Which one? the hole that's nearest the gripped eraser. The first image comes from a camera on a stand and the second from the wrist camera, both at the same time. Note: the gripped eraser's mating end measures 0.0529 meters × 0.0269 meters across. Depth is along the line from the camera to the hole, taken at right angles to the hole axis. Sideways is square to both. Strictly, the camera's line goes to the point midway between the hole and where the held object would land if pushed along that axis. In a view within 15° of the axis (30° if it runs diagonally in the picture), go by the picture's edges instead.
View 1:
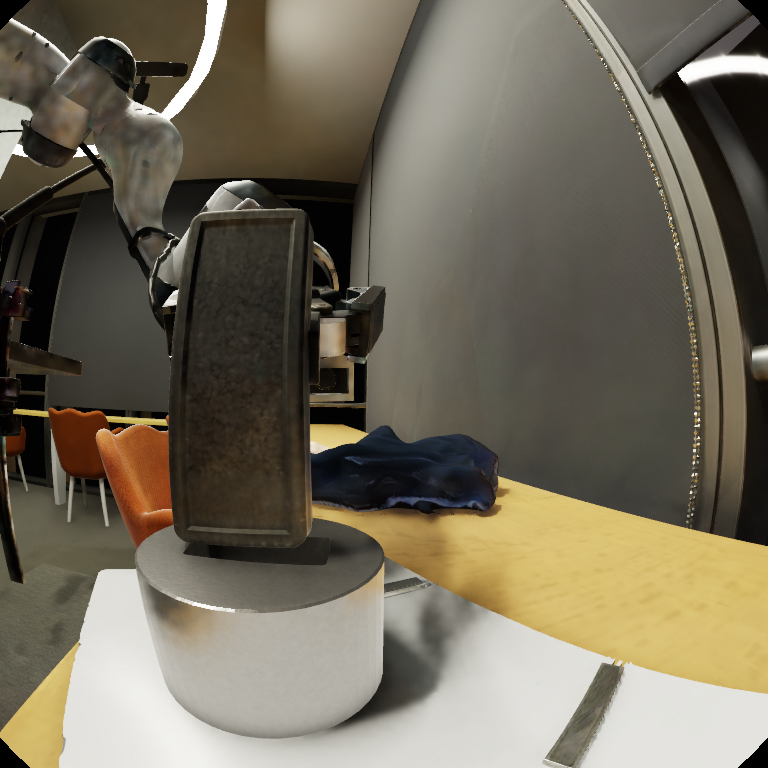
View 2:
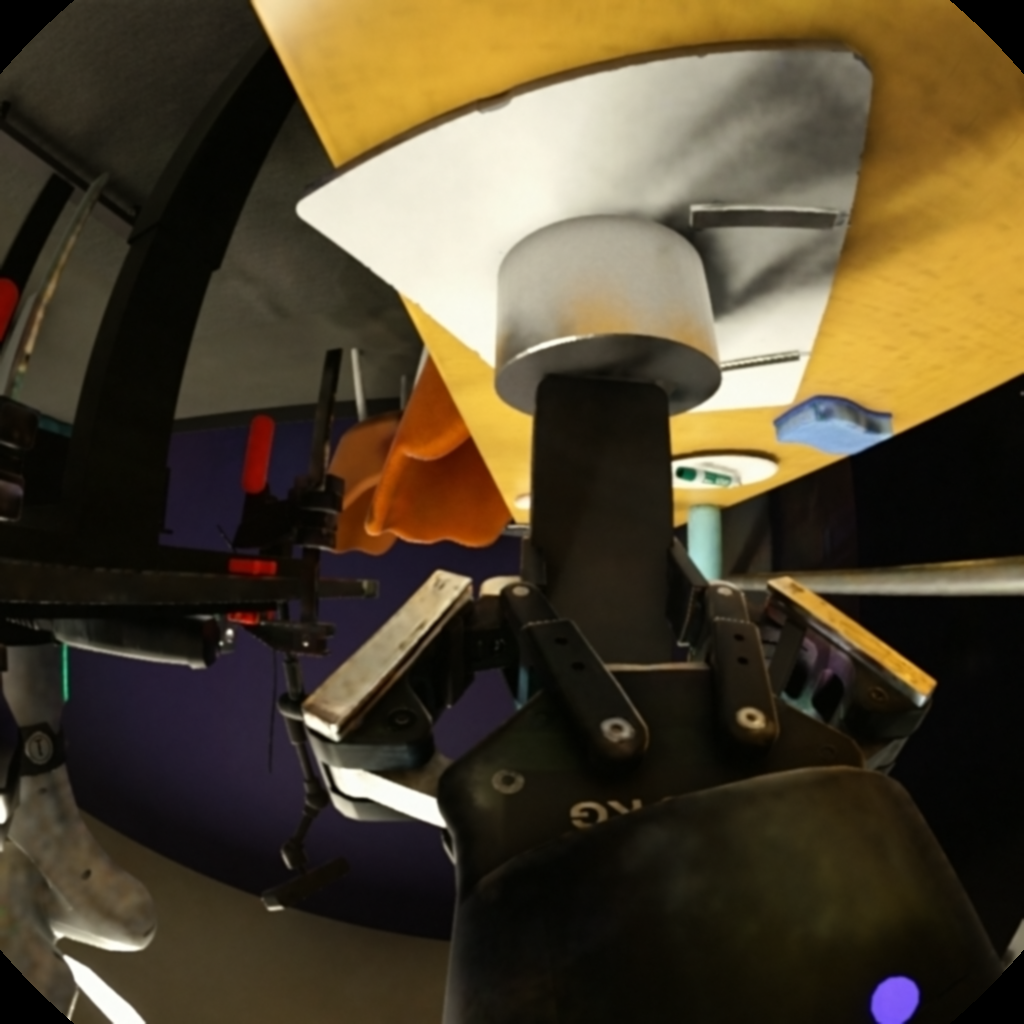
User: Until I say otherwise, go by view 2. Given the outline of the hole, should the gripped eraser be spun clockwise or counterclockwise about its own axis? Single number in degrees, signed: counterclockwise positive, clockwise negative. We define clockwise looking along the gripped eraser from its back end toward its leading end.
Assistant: -1

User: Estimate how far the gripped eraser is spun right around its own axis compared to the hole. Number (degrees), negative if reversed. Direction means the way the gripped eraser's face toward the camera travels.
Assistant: -1

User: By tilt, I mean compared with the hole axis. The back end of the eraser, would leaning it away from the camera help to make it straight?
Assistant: Yes

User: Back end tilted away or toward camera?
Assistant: toward

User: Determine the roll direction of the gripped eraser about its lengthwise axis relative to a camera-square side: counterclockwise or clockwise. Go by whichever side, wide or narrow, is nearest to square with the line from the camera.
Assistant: clockwise

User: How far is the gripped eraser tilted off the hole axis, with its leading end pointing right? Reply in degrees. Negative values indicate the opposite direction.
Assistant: 1

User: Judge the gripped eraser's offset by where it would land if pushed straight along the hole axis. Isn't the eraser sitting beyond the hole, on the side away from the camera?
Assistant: No

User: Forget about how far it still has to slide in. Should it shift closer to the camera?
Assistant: No
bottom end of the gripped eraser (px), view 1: (246, 538)
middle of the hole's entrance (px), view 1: (258, 547)
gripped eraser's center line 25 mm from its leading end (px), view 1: (242, 476)
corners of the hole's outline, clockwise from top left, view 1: (178, 553), (204, 529), (330, 537), (329, 565)
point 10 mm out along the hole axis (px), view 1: (257, 522)
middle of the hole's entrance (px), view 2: (608, 390)
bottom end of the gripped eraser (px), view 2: (597, 391)
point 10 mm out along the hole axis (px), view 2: (609, 413)
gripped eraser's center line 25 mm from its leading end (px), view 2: (598, 450)
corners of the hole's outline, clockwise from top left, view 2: (546, 372), (682, 382), (659, 406), (540, 400)
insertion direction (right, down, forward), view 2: [0.01, -0.99, 0.14]
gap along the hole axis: 2 mm
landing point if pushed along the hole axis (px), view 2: (597, 387)
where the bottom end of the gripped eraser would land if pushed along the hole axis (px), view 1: (246, 543)
